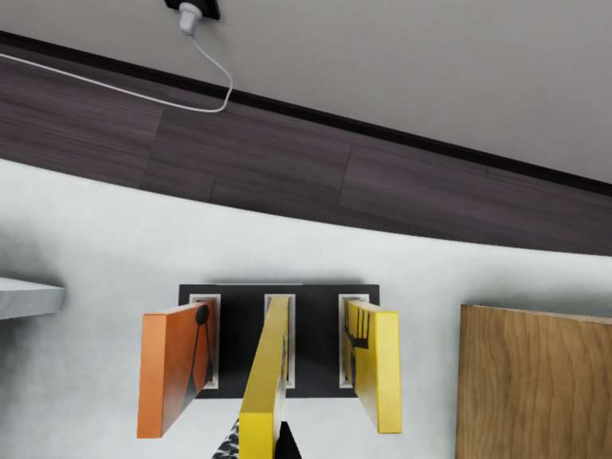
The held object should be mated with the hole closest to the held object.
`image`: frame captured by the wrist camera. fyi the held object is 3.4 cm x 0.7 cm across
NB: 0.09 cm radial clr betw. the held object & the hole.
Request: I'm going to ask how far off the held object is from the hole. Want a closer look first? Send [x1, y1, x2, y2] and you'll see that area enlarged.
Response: [160, 189, 430, 459]
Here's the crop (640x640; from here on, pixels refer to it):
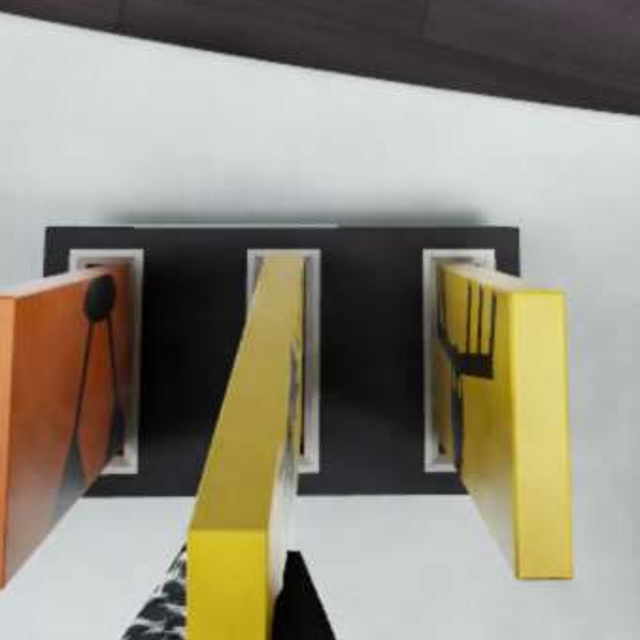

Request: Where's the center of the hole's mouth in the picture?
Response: (282, 359)

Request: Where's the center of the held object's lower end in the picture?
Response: (283, 343)

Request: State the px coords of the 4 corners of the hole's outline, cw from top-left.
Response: (256, 259), (309, 258), (310, 462), (254, 463)

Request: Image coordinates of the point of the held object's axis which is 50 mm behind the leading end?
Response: (262, 477)

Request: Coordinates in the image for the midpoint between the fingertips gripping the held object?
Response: (246, 597)

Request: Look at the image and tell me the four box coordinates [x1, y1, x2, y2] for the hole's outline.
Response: [254, 258, 310, 463]

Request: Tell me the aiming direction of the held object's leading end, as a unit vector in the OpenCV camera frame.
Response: [-0.01, -0.09, 1.00]

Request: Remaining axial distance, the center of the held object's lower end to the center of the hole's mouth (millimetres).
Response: Can't tell exactly when looking along the axis: about 0 to 17 mm. A look from the side would settle it.

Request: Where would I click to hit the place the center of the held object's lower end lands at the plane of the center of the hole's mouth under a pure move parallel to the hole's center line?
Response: (284, 339)

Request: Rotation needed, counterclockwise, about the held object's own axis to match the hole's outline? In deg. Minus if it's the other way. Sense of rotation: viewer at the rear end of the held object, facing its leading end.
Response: 1

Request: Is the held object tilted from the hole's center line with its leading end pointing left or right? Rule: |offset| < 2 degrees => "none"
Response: none

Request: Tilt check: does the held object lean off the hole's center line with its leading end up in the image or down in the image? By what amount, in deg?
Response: Up, 13 degrees

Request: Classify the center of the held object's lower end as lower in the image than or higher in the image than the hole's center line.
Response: Higher
